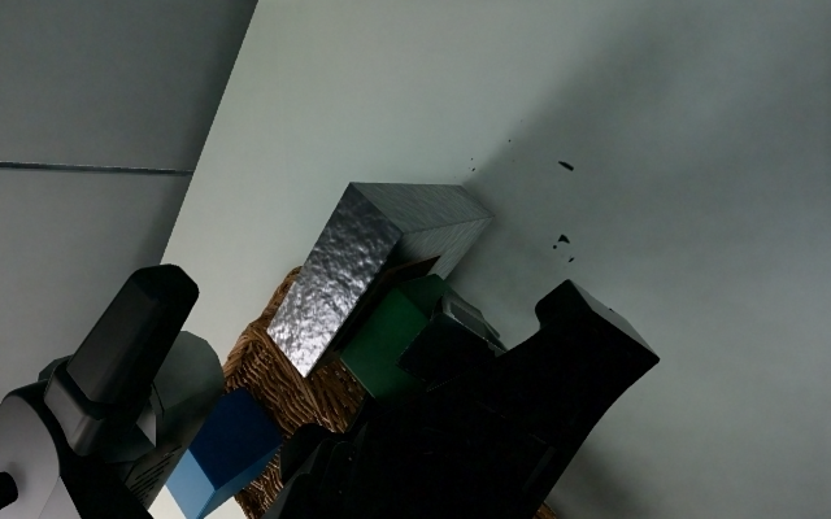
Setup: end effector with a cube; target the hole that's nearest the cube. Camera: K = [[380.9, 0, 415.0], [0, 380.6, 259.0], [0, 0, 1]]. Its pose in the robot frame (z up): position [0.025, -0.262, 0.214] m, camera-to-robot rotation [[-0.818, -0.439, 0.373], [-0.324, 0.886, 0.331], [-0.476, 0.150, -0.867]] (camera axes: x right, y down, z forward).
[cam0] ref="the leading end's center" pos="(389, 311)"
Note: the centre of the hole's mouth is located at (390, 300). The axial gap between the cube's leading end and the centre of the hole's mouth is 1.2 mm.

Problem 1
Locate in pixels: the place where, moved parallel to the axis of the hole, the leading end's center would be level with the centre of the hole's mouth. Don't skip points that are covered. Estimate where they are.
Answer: (388, 309)
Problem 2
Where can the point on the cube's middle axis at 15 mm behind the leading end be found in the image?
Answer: (409, 331)
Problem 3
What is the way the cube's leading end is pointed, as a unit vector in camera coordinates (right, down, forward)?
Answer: [-0.69, -0.67, 0.26]
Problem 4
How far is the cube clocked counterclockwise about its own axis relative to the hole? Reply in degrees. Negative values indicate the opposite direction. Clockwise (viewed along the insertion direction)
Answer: -7
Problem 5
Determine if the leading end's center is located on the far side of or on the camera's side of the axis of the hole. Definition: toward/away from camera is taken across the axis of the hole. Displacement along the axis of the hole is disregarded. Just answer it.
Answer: Far side
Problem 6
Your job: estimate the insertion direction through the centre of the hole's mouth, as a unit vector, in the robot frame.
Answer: [0.96, -0.28, 0.00]
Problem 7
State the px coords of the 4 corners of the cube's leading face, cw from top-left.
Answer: (394, 283), (436, 271), (385, 331), (335, 356)
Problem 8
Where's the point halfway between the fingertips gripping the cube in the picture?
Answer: (425, 344)
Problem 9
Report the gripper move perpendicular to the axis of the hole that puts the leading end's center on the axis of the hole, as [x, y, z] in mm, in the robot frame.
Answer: [-2.5, -8.6, 6.6]
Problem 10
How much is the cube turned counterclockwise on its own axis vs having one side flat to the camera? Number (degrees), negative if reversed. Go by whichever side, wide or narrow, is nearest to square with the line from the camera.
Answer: 28
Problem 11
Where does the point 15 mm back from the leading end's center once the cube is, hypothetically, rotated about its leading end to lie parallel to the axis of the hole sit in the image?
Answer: (409, 331)
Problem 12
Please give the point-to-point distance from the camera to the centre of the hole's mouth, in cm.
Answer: 19.0 cm
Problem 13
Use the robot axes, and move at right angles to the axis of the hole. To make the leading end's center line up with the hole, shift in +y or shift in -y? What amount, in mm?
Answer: -y, 8.6 mm
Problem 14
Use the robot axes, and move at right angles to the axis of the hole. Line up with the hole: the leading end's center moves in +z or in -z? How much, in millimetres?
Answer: +z, 6.6 mm
